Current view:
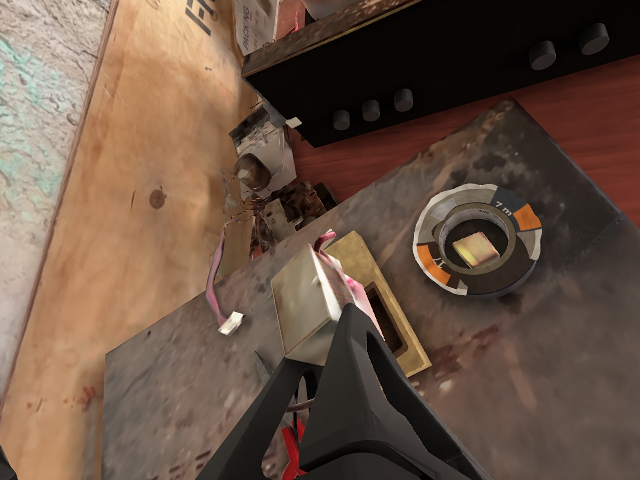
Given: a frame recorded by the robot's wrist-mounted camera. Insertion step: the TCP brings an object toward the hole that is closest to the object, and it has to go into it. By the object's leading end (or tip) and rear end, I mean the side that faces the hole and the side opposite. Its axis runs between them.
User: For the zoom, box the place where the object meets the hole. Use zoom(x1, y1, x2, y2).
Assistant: zoom(280, 280, 430, 430)
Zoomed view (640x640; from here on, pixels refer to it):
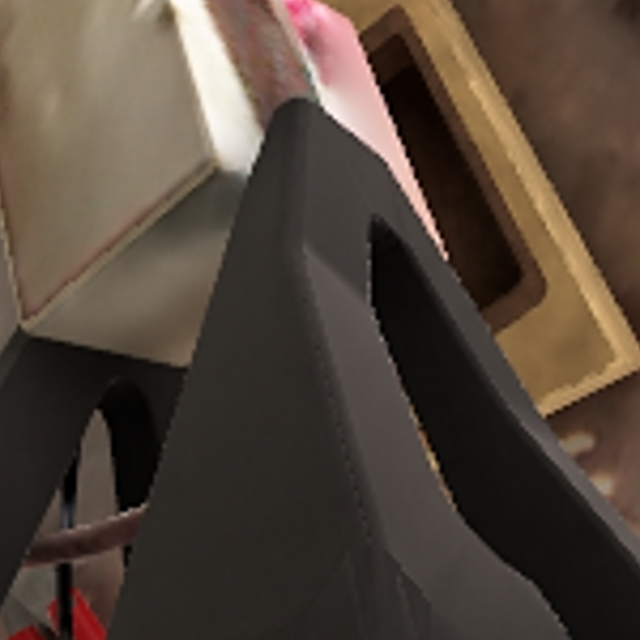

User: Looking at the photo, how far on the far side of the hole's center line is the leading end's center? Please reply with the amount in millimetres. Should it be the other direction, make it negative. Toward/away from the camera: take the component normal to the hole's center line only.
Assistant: 0.4

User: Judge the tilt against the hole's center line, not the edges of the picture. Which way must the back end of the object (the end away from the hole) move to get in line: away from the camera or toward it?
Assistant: Toward it

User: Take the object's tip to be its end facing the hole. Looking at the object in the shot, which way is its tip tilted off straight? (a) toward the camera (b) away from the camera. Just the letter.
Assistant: a

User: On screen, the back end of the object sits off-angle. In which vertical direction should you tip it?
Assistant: Down

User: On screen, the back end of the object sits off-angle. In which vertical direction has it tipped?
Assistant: Up

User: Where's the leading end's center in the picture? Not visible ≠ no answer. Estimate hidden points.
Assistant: [336, 184]

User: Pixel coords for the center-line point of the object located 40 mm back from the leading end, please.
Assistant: [121, 109]

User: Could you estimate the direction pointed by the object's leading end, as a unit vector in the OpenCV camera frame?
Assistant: [0.64, 0.37, 0.67]

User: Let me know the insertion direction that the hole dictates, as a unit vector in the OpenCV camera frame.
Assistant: [0.48, 0.31, 0.82]

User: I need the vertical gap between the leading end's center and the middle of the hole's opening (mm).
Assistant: 18.7 mm

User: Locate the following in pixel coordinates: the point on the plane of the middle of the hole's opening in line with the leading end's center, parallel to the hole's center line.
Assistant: [389, 200]

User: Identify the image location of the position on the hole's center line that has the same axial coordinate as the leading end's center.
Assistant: [339, 183]
